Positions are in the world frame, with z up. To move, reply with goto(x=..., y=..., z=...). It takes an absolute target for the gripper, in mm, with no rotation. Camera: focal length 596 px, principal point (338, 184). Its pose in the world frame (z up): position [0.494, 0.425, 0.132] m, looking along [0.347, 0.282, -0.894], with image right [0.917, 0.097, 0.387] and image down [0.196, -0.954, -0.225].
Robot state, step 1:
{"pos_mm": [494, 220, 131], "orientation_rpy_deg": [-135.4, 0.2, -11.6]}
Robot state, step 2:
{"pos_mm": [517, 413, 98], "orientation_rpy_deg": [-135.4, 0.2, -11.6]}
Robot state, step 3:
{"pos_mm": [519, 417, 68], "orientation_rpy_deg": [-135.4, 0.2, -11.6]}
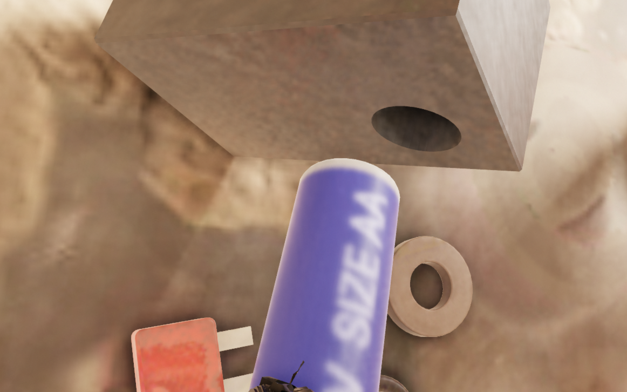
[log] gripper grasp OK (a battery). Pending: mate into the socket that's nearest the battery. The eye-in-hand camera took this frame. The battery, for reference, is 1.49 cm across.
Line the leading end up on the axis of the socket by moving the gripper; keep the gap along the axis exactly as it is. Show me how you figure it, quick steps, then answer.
Now at [519, 417, 68]
Move by [10, -2, -5]
x: 519 + 10 = 529
y: 417 - 2 = 415
z: 68 - 5 = 63
Answer: goto(x=529, y=415, z=63)

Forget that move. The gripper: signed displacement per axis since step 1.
[25, 197, -63]

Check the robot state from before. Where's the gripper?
[519, 417, 68]
